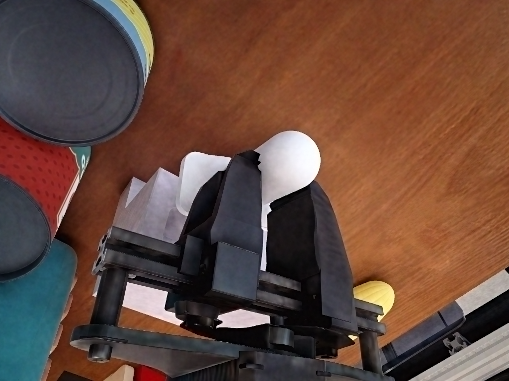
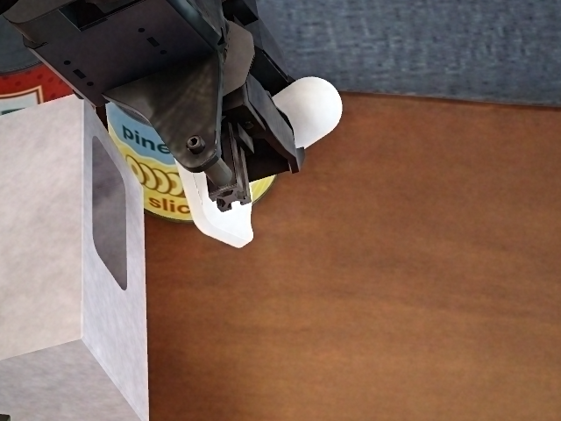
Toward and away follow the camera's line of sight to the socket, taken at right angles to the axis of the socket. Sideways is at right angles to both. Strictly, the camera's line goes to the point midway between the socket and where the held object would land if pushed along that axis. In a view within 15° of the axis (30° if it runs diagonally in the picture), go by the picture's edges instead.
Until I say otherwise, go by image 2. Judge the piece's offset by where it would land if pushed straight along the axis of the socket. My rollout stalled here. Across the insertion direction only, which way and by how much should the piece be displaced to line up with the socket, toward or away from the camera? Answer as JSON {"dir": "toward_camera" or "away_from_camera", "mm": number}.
{"dir": "toward_camera", "mm": 13}
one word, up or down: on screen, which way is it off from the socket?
up
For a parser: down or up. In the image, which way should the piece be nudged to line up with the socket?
down
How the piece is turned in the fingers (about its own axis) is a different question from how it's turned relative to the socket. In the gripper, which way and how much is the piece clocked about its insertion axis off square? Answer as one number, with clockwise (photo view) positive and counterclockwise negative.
-8.1°
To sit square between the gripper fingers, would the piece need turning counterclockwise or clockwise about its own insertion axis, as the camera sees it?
Clockwise
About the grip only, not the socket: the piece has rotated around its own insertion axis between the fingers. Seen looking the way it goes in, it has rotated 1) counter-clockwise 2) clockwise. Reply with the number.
1
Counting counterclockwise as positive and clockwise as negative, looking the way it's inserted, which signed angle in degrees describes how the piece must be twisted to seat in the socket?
-13.1°
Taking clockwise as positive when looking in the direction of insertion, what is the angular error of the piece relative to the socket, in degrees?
-13.1°
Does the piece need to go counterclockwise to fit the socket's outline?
No
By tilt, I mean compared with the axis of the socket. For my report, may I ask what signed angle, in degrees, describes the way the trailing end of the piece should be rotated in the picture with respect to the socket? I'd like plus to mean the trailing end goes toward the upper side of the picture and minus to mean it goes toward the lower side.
-17.0°
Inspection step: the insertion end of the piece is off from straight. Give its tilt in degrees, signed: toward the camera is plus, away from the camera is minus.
-12.8°
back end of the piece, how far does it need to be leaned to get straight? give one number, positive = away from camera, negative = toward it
+12.8°
